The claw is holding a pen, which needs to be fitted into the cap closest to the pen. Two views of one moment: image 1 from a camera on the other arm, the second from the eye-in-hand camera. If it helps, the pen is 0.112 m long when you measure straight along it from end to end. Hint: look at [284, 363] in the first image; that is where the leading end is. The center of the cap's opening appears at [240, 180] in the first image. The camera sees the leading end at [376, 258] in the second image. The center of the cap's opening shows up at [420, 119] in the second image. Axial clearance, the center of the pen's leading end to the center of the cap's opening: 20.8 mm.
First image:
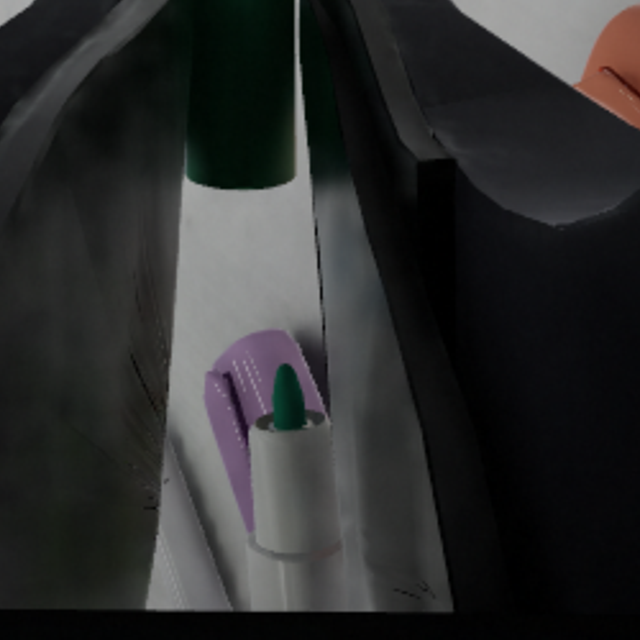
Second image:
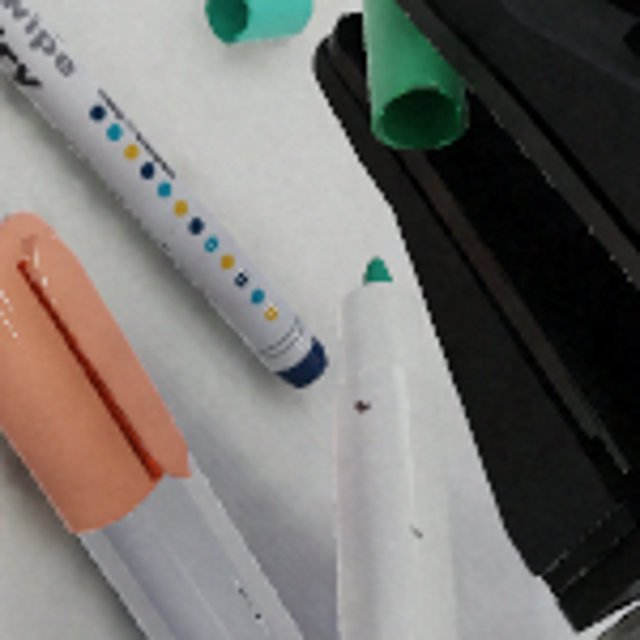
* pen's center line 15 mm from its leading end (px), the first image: [297, 505]
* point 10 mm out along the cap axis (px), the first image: [240, 274]
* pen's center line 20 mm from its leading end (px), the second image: [385, 408]
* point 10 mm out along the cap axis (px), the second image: [427, 176]
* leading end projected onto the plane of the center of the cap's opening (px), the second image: [366, 134]
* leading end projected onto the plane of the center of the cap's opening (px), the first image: [284, 172]
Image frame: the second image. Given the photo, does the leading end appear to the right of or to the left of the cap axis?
left
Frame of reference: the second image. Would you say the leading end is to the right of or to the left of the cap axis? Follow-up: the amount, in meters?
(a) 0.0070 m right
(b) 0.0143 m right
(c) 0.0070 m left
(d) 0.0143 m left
c
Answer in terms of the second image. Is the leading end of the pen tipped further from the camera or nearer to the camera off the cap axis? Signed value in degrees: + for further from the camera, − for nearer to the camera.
-6
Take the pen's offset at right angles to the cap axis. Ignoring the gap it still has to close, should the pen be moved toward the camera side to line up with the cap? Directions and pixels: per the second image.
Yes
